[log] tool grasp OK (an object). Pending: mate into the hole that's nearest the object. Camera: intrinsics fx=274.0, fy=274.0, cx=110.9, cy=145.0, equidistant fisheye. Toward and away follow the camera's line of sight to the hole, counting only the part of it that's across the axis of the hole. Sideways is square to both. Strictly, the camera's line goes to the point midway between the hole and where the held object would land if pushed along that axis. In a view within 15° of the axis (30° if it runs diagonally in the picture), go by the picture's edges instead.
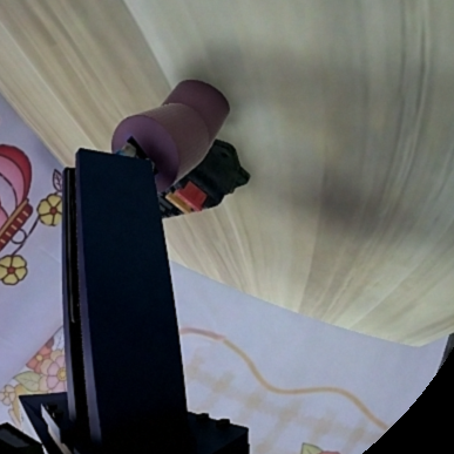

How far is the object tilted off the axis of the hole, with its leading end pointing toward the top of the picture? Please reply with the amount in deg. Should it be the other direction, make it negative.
22.1
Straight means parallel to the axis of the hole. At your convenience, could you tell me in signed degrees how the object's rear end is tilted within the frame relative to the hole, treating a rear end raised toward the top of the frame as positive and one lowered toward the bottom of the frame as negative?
-22.1°
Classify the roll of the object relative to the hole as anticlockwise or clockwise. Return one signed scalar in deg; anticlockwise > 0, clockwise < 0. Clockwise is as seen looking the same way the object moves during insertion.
0.3
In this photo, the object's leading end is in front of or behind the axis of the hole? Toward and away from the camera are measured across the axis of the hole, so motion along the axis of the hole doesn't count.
in front
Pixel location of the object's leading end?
[141, 153]
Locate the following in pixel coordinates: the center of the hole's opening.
[142, 156]
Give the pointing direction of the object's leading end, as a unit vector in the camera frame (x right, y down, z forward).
[0.46, -0.61, 0.65]
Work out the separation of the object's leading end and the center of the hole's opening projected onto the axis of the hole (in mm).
2.4 mm
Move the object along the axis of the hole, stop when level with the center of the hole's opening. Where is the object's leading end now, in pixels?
[145, 151]
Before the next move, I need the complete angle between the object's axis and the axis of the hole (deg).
22.3°
